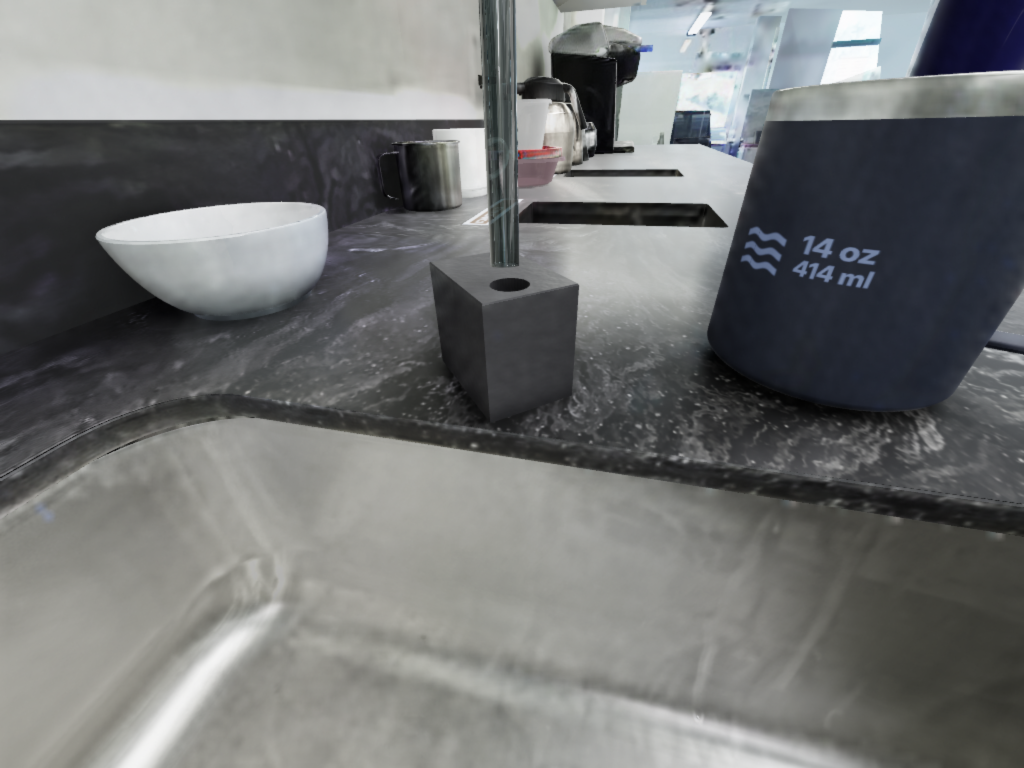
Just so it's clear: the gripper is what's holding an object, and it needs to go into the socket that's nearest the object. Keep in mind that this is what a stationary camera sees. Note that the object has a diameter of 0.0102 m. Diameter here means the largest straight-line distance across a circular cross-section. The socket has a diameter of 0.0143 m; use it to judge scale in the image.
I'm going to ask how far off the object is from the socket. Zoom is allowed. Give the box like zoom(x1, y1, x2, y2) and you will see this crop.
zoom(420, 160, 580, 320)
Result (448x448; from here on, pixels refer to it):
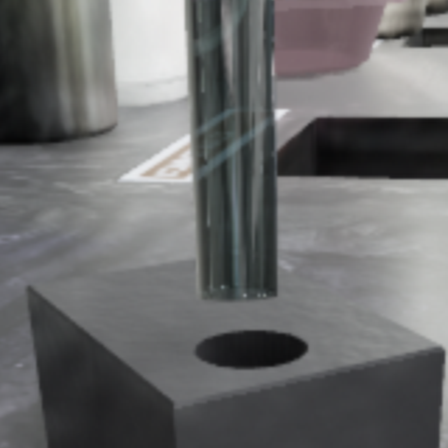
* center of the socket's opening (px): [251, 348]
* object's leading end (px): [237, 294]
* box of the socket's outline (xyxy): [194, 330, 307, 368]
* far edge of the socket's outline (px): [250, 330]
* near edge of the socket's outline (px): [252, 368]
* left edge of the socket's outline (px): [194, 350]
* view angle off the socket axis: 70.9°
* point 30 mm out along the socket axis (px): [243, 86]
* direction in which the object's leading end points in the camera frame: [0.02, 0.90, 0.43]
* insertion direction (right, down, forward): [0.03, 0.84, 0.55]
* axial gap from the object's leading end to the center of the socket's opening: 6 mm
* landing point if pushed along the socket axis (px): [239, 342]
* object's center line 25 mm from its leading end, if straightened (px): [229, 72]
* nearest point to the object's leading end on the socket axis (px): [249, 300]

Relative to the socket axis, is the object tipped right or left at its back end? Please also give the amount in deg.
right, 0.4°

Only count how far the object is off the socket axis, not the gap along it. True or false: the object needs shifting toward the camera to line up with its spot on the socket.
True

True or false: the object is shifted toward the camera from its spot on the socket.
False

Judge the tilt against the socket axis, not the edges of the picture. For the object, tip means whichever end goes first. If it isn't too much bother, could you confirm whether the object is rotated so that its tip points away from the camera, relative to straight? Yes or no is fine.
No
